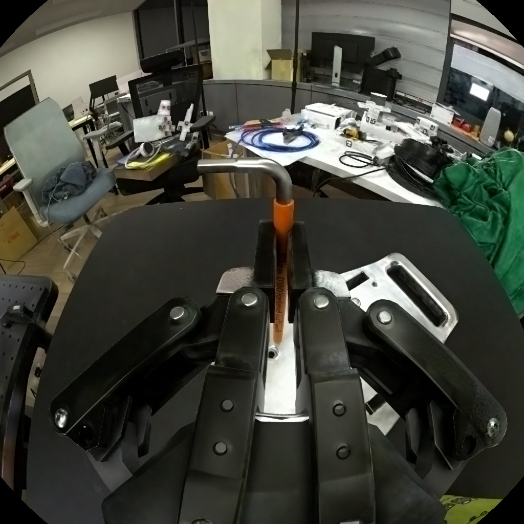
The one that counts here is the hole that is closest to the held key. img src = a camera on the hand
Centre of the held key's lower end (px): x=277, y=344
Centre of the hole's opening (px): x=271, y=352
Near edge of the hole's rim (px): x=270, y=358
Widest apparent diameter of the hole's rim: 13 px
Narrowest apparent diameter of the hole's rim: 12 px
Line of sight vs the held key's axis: 21°
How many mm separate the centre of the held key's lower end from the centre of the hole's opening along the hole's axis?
Hard to tell at this size: about 0 to 19 mm. A closer look would help.
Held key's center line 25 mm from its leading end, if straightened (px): x=278, y=333
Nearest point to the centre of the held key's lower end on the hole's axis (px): x=271, y=349
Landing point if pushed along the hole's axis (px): x=276, y=347
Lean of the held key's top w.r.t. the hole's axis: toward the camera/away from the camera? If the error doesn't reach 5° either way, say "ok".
ok
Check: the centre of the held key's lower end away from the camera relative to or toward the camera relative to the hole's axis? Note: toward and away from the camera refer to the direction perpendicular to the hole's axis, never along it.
Away
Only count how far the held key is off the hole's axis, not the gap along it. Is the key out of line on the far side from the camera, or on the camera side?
On the far side from the camera, 4.6 mm.
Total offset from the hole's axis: 6.6 mm
